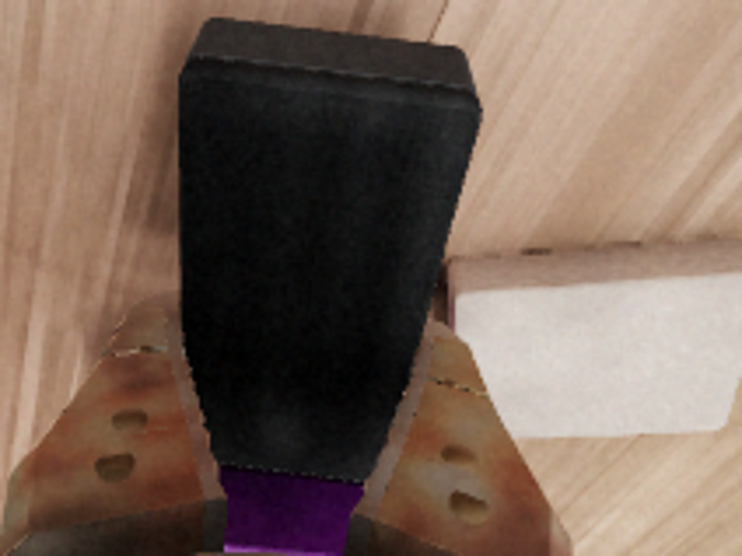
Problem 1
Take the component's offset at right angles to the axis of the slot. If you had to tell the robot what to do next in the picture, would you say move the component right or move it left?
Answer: I'd say move it right.

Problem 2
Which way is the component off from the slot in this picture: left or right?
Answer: left

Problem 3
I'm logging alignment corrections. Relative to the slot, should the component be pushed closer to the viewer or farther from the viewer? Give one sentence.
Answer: It should be pushed farther from the viewer.

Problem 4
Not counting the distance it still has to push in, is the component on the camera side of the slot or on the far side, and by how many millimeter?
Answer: On the camera side, 3 mm.

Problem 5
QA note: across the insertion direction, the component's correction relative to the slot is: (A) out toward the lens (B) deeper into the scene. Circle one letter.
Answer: B
